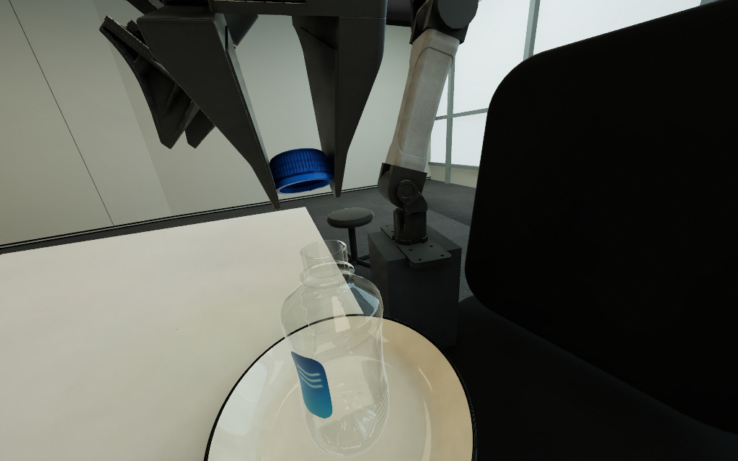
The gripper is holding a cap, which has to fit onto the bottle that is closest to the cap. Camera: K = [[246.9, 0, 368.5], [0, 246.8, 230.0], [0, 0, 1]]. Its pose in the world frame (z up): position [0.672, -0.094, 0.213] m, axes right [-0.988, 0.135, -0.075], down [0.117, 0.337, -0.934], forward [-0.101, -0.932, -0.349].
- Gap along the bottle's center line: 34.9 mm

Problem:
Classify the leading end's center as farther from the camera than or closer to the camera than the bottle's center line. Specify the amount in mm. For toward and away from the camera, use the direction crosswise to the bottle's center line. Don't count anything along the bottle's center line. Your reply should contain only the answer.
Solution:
9.0 mm farther

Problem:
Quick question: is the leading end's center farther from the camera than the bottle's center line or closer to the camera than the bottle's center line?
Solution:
Farther

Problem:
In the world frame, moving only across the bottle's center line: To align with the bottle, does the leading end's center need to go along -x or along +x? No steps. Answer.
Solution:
-x

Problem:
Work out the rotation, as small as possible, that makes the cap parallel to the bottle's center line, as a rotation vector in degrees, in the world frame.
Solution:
[-20, -7, 0]

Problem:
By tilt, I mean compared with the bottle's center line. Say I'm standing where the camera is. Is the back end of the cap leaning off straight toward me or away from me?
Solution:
Away

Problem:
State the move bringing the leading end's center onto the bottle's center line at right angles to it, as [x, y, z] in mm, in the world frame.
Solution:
[-5.8, 8.4, 0.0]
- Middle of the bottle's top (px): (323, 248)
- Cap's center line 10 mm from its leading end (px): (300, 169)

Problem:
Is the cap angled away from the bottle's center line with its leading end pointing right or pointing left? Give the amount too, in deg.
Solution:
4° right
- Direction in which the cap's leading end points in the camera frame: [0.23, 0.97, 0.02]
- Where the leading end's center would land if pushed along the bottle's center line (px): (314, 243)
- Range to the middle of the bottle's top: 14.6 cm
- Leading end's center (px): (304, 186)
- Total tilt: 21°
